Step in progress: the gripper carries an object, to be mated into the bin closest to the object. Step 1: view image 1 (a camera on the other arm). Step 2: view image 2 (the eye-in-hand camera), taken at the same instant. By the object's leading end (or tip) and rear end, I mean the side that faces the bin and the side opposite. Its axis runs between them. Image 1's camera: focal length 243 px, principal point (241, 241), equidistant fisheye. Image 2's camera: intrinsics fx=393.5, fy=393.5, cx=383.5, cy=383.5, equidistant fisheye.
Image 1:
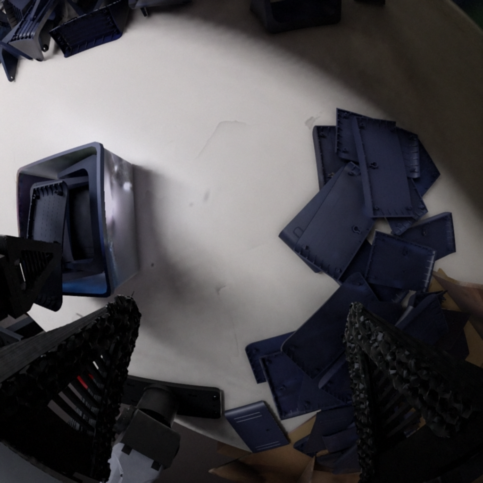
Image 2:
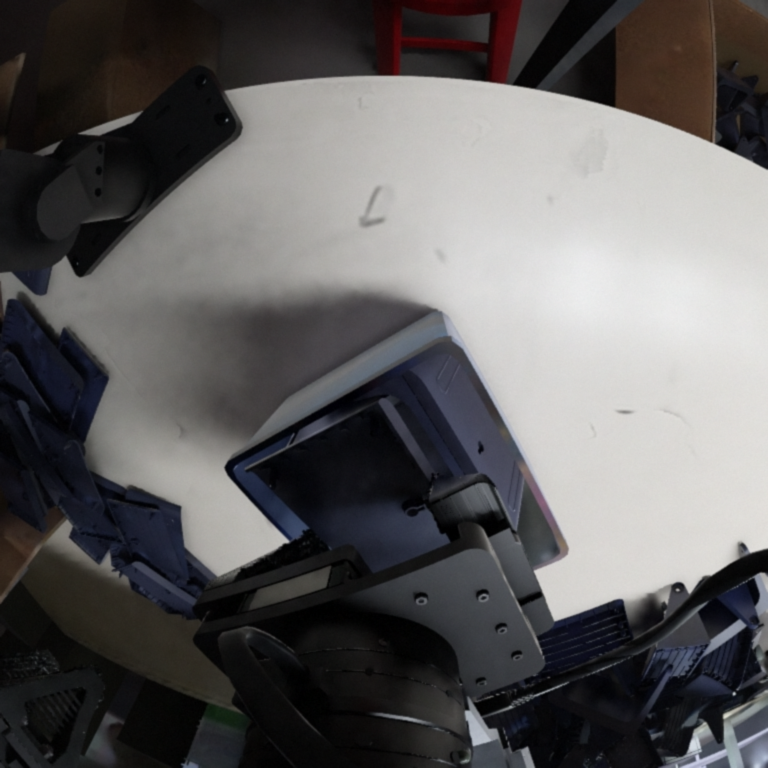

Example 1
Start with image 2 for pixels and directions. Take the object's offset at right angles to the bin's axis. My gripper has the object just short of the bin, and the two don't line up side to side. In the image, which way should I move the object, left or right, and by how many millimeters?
Right, 13.3 mm

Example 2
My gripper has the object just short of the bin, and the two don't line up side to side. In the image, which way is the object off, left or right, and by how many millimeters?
Left, 13.3 mm

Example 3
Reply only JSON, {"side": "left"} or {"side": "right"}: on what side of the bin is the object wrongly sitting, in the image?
{"side": "left"}

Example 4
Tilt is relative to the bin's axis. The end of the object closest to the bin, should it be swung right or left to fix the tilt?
It should be swung right.

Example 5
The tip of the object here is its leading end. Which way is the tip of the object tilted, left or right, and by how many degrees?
Left, 13 degrees

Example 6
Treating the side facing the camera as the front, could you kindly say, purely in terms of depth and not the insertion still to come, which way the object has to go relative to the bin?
Toward the back

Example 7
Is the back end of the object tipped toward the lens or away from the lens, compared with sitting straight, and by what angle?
Away from the lens, 2°

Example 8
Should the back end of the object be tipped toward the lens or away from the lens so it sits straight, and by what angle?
Toward the lens, 2°
